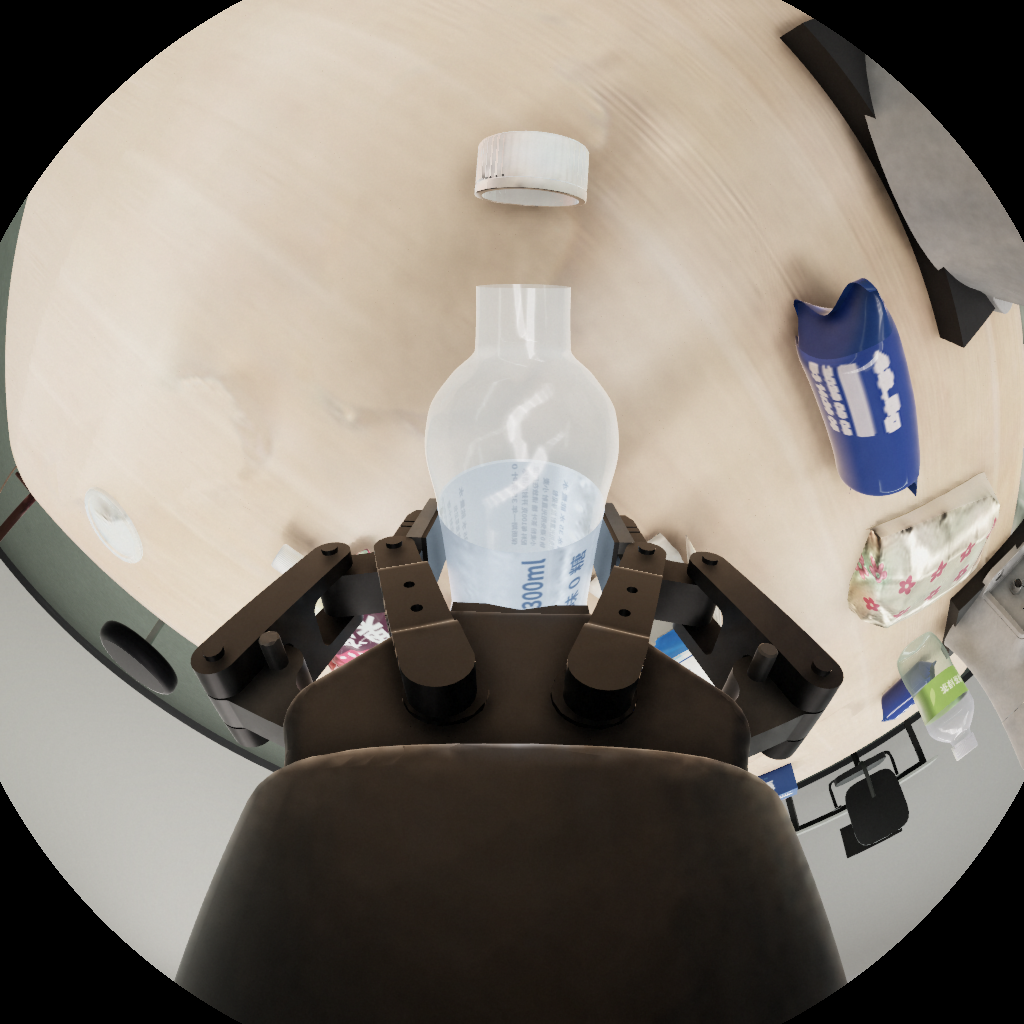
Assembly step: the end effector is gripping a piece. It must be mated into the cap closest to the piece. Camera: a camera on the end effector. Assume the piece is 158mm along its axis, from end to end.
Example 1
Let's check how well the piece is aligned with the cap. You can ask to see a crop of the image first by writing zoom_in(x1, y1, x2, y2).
zoom_in(250, 0, 840, 590)
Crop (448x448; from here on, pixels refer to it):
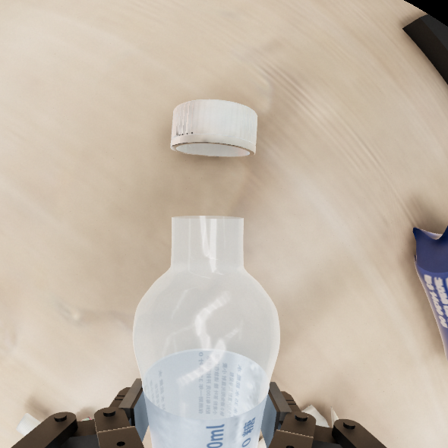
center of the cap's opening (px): [212, 150]
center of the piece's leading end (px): [207, 216]
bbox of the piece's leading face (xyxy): [171, 215, 243, 218]
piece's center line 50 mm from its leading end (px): [206, 340]
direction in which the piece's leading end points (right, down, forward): [0.00, -0.82, -0.57]
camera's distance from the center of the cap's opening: 12.5 cm
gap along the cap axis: 27 mm
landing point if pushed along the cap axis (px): [212, 146]
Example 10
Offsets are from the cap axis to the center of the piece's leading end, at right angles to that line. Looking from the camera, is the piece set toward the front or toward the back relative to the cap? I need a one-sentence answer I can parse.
It is set toward the front.
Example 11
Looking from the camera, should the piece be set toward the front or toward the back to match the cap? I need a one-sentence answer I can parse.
It should be set toward the back.
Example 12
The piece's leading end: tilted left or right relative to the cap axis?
left
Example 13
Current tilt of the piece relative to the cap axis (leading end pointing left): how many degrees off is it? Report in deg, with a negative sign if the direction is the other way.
3
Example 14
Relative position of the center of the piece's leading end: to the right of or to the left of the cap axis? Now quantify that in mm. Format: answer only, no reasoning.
0 mm
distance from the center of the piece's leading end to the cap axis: 9 mm
